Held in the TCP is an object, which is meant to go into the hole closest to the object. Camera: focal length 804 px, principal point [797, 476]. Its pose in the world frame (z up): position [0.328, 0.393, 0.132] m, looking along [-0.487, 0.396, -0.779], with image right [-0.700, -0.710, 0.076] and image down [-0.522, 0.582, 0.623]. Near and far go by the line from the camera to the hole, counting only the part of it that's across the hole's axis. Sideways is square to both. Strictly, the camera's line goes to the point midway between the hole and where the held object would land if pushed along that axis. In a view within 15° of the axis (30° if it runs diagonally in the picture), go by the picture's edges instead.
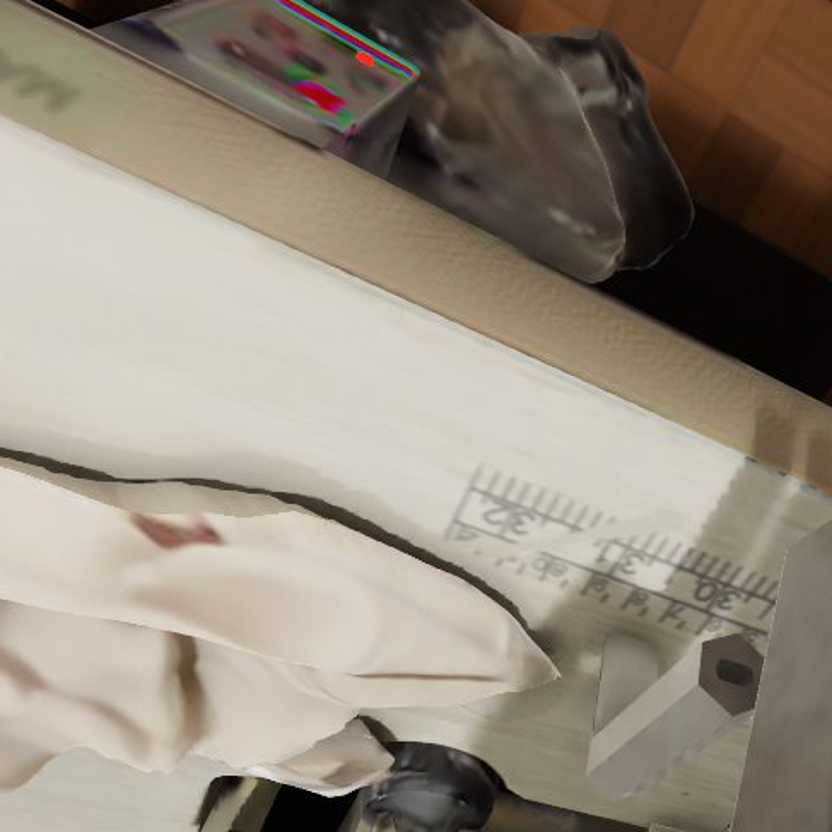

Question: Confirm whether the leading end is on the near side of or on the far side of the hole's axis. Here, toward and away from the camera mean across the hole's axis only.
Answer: Near side
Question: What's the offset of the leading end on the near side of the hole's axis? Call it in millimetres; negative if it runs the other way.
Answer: 2
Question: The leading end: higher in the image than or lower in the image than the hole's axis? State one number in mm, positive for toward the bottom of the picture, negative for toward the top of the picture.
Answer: 0
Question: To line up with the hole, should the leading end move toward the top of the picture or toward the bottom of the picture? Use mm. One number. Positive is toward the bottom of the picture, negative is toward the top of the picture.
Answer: 0
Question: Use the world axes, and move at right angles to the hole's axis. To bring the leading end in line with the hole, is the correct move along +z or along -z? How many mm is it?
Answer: 2 mm -z
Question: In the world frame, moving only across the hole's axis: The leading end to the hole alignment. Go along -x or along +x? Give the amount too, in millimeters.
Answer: 1 mm -x
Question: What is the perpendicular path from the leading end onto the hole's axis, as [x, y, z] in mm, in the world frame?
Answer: [-1.2, -0.7, -1.9]
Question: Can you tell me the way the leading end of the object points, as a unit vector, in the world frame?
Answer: [-0.22, 0.95, -0.21]
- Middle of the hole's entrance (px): [735, 673]
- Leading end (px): [771, 646]
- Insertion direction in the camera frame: [-0.53, 0.54, 0.65]
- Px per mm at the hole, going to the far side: 4.7
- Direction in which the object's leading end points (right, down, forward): [-0.54, 0.54, 0.64]
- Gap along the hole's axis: 15 mm
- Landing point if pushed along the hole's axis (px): [727, 681]
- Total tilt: 1 degree
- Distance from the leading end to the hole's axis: 2 mm
